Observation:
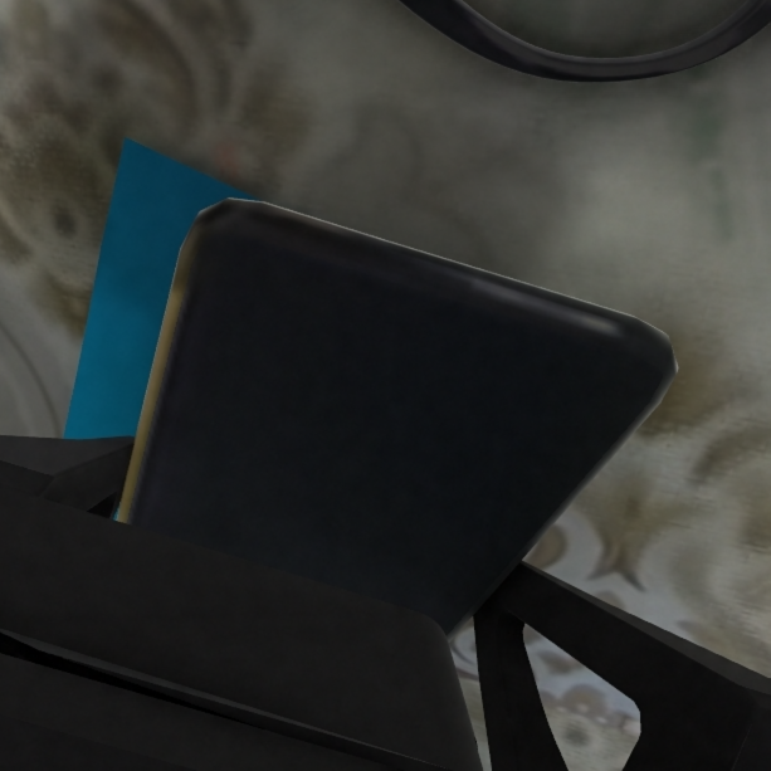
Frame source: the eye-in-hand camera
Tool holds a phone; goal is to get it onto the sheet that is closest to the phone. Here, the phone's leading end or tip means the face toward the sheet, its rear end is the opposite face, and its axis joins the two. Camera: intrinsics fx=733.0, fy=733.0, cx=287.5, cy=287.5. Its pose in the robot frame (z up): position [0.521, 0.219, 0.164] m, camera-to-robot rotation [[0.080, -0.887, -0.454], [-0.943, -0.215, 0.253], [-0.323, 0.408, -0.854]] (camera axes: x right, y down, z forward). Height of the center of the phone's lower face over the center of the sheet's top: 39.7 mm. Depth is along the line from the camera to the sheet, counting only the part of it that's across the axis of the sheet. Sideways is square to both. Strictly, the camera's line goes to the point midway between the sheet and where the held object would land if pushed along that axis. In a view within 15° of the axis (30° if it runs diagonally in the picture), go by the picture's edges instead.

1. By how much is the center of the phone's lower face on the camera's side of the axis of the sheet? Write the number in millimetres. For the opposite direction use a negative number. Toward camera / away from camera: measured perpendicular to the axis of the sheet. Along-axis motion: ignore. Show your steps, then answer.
Leading end at (303, 542), sheet at (228, 437)
Gap along the axis ≈ 39.7 mm
Pushed straight on, it lands at (347, 441)
Its miss has a component of 55.9 px towards the camera
Scale that way ≈ 2.67 px/mm
Offset = 55.9 / 2.67 = 20.9 mm
Answer: 20.9
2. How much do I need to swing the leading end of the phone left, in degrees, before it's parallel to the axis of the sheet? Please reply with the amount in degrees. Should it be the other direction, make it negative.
-13
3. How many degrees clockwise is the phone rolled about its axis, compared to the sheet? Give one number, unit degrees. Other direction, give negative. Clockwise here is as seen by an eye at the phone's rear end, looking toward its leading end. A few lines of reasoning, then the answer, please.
Across its leading end, its midline runs from (131, 489) to (471, 594)
Matched to the sheet, that would run from (132, 488) to (470, 595)
So it's rolled about 1° counterclockwise
Answer: -1
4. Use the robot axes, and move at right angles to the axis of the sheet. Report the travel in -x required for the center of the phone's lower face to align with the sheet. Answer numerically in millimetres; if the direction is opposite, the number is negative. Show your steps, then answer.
Move right ≈ -30.0 mm, along [-0.31, -0.95, 0.00]
Move away from the camera ≈ 20.9 mm, along [-0.95, 0.31, 0.00]
x: -30.0 × -0.31 + 20.9 × -0.95 = -10.6 mm
Answer: 10.6
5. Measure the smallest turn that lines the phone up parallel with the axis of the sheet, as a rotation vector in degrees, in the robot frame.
[-11, 7, 0]
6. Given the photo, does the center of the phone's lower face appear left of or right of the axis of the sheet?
right
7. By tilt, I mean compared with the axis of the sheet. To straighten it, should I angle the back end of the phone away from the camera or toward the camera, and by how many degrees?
Toward the camera, 4 degrees
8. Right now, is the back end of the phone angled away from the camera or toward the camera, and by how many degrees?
Away from the camera, 4 degrees
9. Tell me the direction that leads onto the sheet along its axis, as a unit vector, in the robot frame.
[0.00, 0.00, -1.00]
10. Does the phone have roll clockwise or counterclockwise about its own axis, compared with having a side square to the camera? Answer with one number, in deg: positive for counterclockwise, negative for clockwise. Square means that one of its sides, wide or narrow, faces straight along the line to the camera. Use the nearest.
-11
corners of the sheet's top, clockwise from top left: (122, 135), (513, 314), (309, 665), (41, 518)
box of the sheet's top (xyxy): [41, 135, 513, 665]
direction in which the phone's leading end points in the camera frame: [0.14, -0.55, 0.82]
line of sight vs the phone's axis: 53°
